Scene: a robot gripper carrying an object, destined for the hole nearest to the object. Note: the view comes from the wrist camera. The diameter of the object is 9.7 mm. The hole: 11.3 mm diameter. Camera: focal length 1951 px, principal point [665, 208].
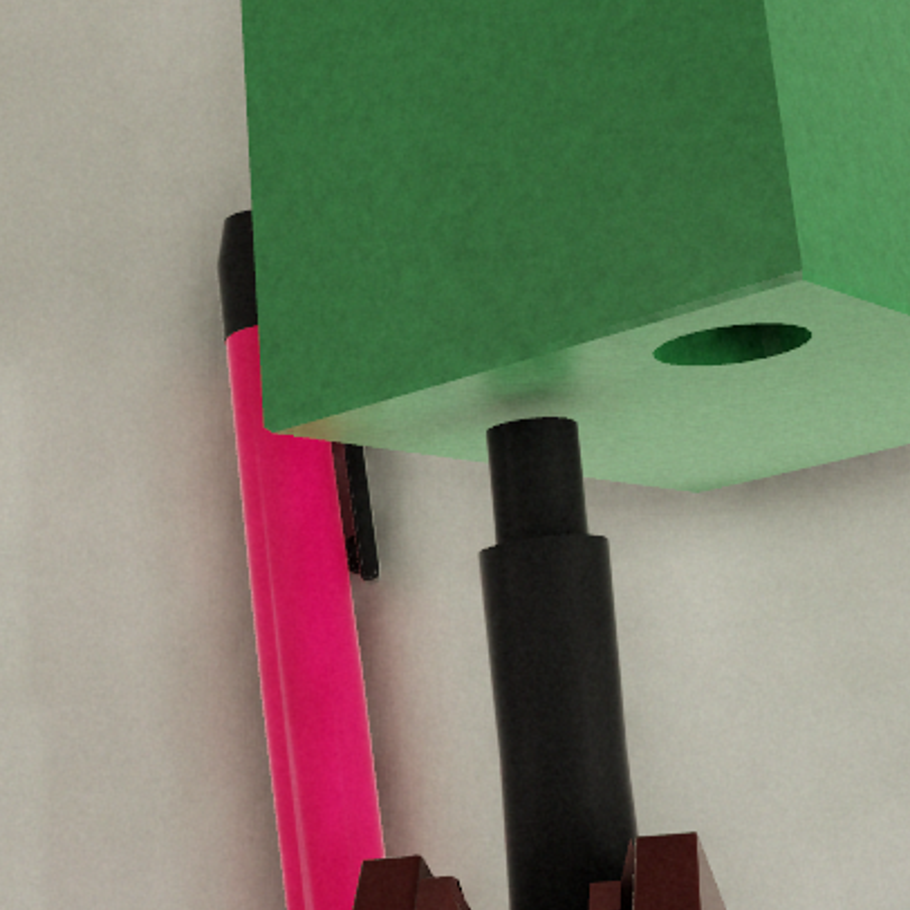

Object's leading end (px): [531, 428]
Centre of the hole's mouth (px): [732, 345]
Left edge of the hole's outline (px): [652, 354]
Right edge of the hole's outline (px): [812, 336]
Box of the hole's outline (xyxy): [652, 323, 811, 366]
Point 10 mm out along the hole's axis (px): [750, 484]
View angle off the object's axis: 77°
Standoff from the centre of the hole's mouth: 2 mm
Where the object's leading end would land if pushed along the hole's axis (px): [529, 401]
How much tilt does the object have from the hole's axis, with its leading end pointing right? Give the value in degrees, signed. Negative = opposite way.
0
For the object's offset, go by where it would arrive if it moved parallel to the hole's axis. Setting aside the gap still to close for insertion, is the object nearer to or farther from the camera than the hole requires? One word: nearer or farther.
farther
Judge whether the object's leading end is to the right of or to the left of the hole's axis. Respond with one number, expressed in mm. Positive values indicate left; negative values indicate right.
15
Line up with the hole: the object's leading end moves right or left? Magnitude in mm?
Right, 15 mm
